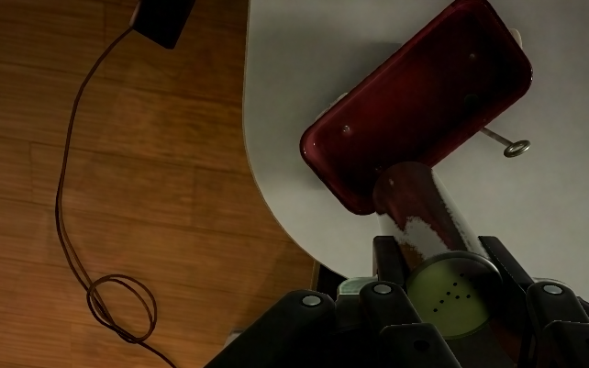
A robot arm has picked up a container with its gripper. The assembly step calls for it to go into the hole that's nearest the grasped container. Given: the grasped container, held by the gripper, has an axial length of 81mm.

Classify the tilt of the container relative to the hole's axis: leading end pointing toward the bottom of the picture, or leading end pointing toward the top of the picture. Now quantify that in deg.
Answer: 7 deg up
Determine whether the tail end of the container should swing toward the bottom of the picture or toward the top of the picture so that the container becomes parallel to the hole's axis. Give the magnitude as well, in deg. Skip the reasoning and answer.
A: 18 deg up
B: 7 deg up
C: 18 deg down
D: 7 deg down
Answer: B
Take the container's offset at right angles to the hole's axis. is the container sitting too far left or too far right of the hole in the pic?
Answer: too far left
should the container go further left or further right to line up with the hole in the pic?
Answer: further right
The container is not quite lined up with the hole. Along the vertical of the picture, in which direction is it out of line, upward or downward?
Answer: Downward
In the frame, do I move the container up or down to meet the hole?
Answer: up
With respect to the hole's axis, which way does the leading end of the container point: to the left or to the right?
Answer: left
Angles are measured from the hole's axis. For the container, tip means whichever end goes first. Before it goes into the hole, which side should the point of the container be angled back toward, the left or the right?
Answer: It should be angled back toward the right.
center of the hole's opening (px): [413, 113]
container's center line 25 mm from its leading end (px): [417, 217]
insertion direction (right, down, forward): [0.02, -0.32, 0.95]
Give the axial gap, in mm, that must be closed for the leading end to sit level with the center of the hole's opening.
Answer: Can't tell exactly when looking along the axis: about 0 to 13 mm. A look from the side would help.
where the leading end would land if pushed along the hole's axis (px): [406, 191]
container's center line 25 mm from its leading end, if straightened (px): [413, 210]
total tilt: 8 deg
